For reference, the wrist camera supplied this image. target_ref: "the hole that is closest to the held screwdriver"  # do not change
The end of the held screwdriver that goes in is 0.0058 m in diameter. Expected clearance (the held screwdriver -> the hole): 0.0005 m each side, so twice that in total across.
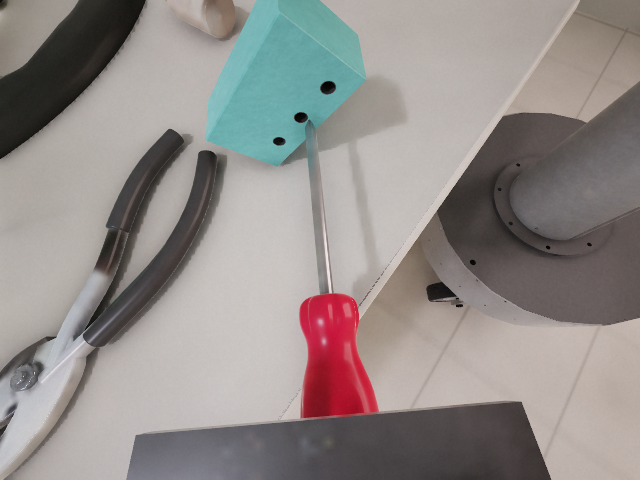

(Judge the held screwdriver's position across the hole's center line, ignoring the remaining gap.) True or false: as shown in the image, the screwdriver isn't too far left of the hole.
True

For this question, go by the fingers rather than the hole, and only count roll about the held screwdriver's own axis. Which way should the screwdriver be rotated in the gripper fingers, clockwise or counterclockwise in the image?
Clockwise

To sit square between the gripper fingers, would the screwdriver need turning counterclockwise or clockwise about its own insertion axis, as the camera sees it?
Clockwise

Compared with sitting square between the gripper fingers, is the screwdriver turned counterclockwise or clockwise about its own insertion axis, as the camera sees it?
Counterclockwise
